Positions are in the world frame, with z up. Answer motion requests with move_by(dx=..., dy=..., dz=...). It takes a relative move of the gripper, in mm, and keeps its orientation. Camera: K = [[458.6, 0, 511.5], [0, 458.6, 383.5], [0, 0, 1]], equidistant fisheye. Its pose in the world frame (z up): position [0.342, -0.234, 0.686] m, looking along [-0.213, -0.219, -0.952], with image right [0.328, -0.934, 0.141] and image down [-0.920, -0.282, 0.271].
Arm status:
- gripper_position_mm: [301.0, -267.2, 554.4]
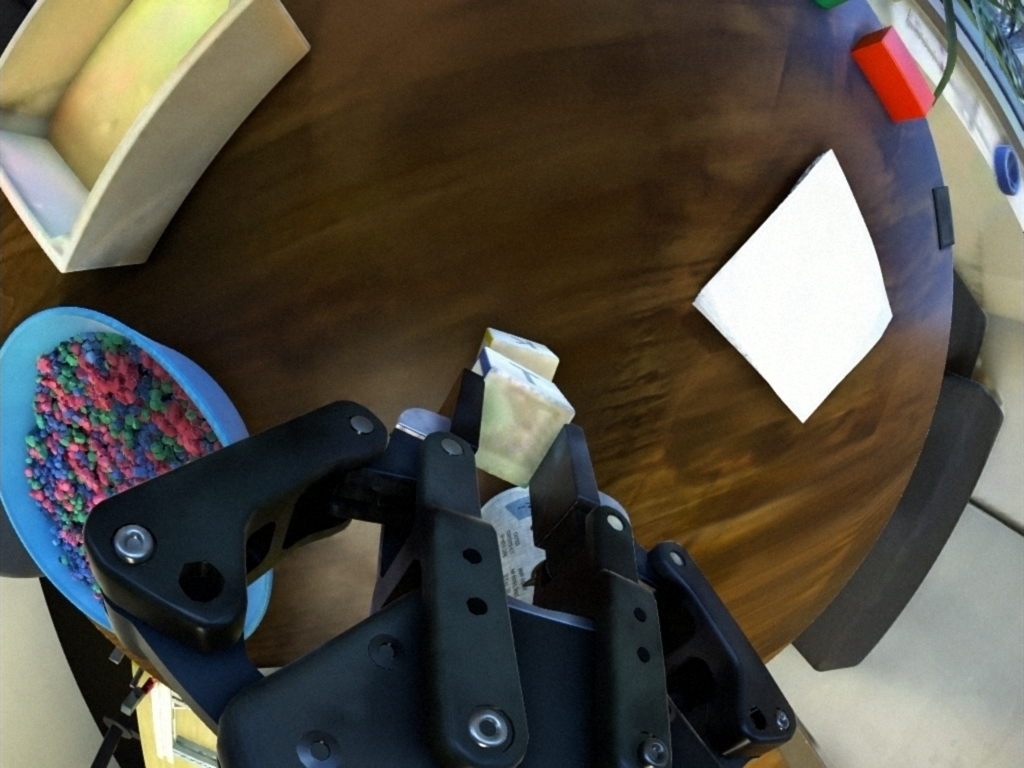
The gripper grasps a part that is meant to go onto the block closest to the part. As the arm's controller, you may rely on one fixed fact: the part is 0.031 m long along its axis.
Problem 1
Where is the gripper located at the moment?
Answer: [301.0, -267.2, 554.4]
